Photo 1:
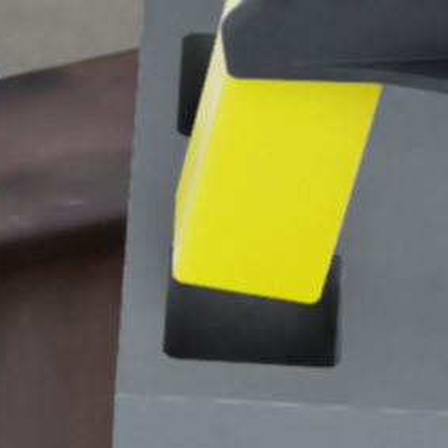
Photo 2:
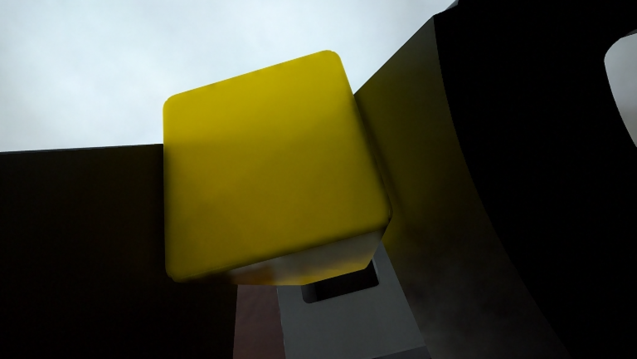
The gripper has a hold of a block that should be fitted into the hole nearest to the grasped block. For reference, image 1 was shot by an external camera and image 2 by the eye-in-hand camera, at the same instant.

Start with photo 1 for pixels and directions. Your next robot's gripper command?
Tilt the block's rear end 8.2° left and 2.8° towards the camera, pivoting on its leading end. Shift the block 2.1 mm right. Then push it straight in.
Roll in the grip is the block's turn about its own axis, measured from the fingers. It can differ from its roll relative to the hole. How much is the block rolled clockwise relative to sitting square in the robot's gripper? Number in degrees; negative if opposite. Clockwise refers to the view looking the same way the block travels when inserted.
-1.1
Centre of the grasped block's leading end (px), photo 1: (246, 248)
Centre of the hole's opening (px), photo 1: (254, 304)
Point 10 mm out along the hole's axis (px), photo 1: (256, 264)
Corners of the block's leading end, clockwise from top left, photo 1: (175, 190), (320, 214), (319, 307), (171, 282)
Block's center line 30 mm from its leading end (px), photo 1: (279, 121)
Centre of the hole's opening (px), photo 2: (333, 254)
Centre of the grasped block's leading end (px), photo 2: (324, 241)
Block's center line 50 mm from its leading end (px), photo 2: (302, 206)
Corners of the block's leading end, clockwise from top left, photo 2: (284, 216), (348, 199), (369, 267), (298, 286)
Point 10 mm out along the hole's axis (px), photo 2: (329, 248)
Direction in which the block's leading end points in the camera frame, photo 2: [0.12, 0.35, 0.93]
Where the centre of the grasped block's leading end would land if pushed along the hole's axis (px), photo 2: (330, 250)
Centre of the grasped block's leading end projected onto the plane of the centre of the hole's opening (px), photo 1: (242, 306)
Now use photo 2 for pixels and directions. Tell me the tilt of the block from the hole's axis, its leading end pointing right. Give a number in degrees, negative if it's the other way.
-4.4
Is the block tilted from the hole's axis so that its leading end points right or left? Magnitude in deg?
Left, 4.4°
